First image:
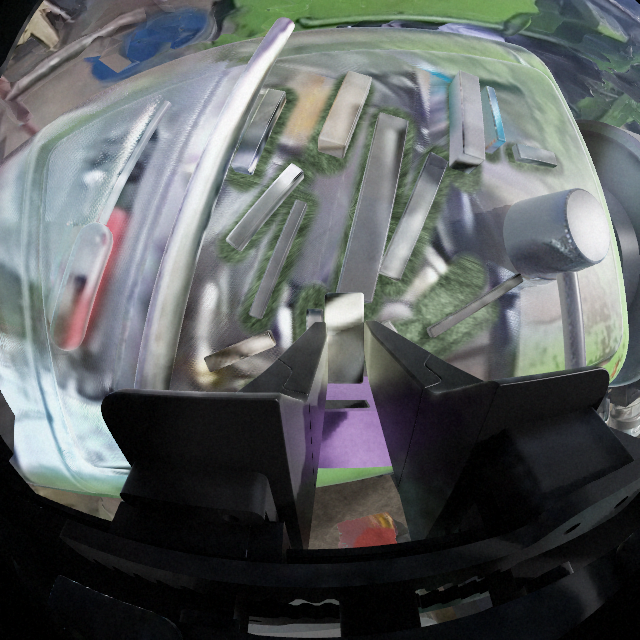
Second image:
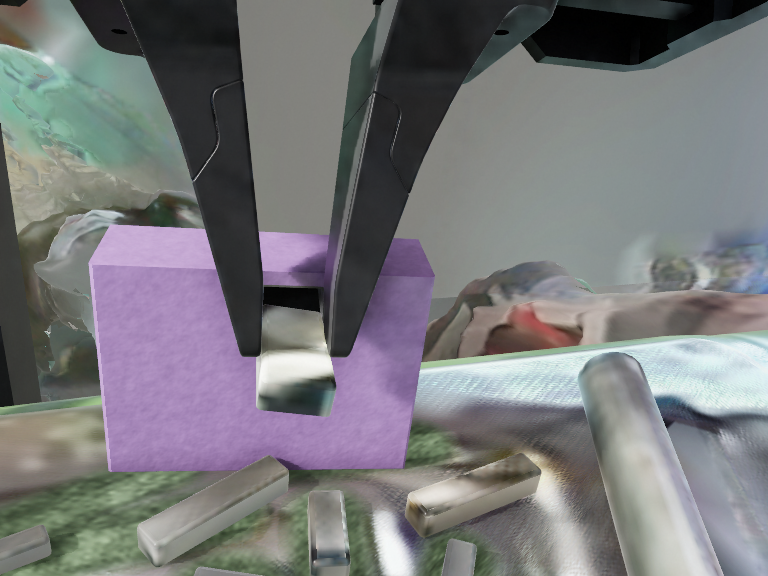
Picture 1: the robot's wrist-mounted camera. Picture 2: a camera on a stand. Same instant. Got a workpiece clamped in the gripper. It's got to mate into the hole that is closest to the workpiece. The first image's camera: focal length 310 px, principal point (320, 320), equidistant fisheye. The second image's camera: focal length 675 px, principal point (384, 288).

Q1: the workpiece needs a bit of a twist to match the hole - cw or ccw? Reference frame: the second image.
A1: ccw
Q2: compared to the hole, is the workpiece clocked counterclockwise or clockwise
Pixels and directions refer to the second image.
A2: clockwise
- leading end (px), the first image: (344, 381)
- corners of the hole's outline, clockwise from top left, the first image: (321, 400), (364, 400), (368, 407), (322, 408)
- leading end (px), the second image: (289, 320)
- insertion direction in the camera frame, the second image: [-0.14, -0.46, 0.88]
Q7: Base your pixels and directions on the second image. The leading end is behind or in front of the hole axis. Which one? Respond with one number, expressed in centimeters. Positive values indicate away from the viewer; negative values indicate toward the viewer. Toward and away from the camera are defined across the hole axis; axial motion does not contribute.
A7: -0.15
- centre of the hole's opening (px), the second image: (287, 306)
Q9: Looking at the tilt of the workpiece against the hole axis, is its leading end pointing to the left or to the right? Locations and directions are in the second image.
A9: left
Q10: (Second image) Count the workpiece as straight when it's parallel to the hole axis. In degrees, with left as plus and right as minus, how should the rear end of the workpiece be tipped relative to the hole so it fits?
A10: +2°
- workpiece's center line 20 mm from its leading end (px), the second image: (293, 362)
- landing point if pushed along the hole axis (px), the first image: (344, 405)
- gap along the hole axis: 0.92 cm
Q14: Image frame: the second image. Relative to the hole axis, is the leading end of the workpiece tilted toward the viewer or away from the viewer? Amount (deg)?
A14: 5 deg away
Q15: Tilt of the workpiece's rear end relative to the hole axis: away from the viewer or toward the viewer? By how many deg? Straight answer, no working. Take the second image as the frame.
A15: 5 deg toward
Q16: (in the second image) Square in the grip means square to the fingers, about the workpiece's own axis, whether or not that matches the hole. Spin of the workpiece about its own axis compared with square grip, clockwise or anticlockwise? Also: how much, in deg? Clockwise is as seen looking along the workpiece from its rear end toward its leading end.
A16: 7 deg clockwise
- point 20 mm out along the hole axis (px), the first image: (345, 352)
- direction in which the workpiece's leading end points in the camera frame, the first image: [0.02, 0.99, 0.11]
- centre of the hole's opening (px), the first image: (344, 404)
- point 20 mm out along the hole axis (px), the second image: (288, 351)
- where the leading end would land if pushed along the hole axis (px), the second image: (288, 300)
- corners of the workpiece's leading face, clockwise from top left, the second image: (261, 301), (322, 310), (316, 337), (255, 329)
